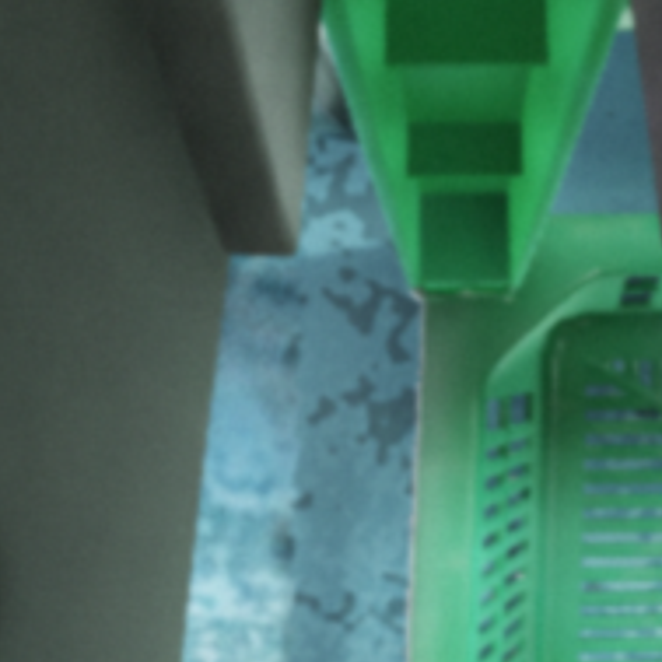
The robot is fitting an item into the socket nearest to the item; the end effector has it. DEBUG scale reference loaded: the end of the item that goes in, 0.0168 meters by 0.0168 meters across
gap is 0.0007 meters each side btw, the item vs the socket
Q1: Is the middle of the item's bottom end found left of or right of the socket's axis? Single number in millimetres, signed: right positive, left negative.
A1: 0

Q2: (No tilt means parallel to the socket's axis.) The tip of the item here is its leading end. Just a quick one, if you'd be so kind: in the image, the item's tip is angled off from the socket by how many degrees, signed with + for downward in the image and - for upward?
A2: +4°

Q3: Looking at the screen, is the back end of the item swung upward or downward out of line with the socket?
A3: upward

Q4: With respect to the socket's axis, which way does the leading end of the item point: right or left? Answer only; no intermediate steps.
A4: left

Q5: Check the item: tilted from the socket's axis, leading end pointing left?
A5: yes

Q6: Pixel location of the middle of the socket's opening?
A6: [465, 251]

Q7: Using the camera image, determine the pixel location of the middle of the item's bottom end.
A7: [463, 250]

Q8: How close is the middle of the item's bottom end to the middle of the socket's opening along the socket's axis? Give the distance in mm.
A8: Can't tell exactly from nearly end-on: about 0 to 10 mm. A look from the side would help.

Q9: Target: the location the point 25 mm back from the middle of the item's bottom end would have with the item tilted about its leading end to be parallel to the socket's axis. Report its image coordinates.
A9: [453, 239]
